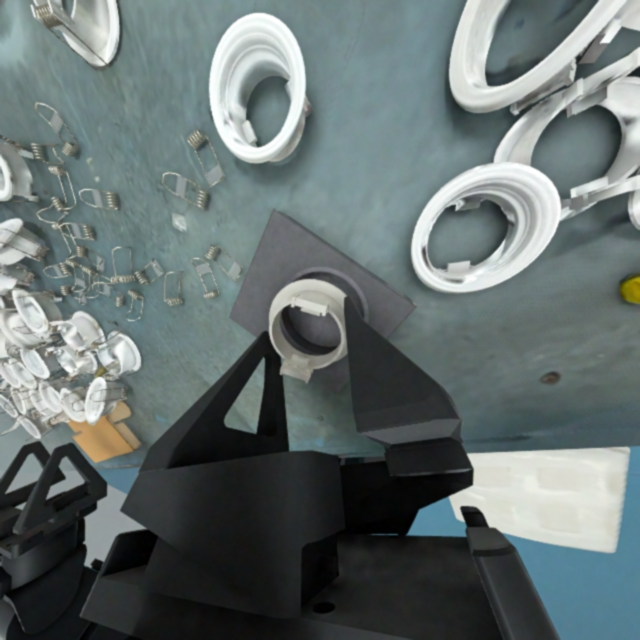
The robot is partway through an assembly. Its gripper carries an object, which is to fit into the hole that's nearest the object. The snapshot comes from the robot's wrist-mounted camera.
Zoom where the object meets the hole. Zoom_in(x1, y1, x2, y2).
zoom_in(230, 240, 410, 420)
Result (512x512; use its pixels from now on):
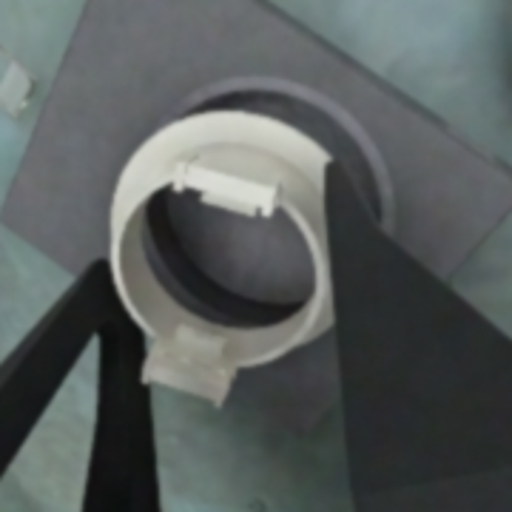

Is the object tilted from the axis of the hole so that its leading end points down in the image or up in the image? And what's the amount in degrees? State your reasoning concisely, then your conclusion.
Leading end at x=234, y=241
20 mm back along its center line: x=211, y=279
If it were straight, that would be at x=205, y=274
The difference has a component of 4.2 px down in the image
At about 4.49 px/mm, that's 4.2 / 4.49 = 0.9 mm
Its back end leans asin(0.9 / 20) = 3° that way, so its leading end points up in the image
=> 3° up

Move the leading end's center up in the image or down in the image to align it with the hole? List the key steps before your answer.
Leading end at x=234, y=241, hole at x=256, y=215
Gap along the axis ≈ 14.6 mm
Pushed straight in, it lands at x=251, y=223
Its miss has a component of 8.4 px down in the image
Scale that way ≈ 3.62 px/mm
Offset = 8.4 / 3.62 = 2.3 mm
=> up
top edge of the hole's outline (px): x=256, y=89
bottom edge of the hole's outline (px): x=256, y=323
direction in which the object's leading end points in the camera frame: [0.20, -0.36, 0.91]
